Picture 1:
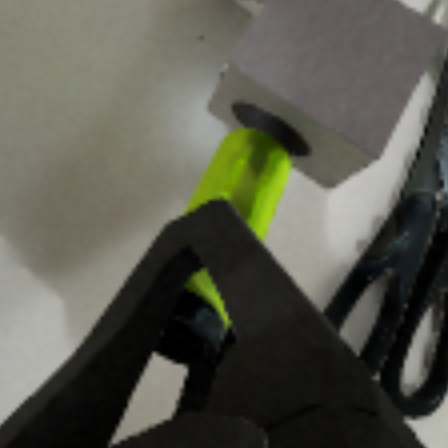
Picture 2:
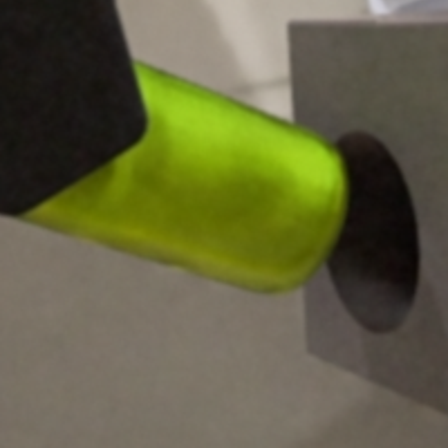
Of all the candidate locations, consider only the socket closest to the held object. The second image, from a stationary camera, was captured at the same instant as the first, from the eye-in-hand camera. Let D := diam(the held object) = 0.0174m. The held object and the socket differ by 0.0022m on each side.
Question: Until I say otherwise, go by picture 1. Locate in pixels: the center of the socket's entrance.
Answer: (270, 129)
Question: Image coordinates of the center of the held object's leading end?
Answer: (257, 153)
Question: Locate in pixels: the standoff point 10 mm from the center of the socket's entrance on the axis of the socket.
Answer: (249, 165)
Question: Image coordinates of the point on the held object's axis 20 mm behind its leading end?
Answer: (226, 220)
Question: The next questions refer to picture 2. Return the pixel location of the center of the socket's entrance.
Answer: (366, 232)
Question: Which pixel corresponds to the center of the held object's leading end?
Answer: (302, 218)
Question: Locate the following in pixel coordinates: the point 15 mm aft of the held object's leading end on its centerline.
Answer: (176, 173)
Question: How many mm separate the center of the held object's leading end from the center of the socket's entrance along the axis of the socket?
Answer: 7.4 mm
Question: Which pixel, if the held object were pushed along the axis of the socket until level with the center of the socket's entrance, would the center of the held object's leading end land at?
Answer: (365, 208)
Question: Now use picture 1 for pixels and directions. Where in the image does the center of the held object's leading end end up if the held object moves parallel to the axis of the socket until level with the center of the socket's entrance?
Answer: (273, 127)
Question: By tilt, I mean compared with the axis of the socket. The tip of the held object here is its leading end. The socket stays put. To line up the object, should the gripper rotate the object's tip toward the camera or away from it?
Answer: Rotate the tip 25° toward the camera.
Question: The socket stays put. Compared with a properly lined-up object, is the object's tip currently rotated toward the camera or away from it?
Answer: The tip is rotated 25° away from the camera.
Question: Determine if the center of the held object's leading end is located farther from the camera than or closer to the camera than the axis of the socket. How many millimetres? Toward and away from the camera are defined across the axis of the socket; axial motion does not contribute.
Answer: 2.6 mm closer
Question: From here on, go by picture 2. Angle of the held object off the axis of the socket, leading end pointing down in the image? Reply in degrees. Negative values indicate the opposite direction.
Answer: 24
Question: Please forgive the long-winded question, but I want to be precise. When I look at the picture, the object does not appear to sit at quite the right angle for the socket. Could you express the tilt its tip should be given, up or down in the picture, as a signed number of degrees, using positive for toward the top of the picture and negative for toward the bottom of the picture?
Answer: +24°
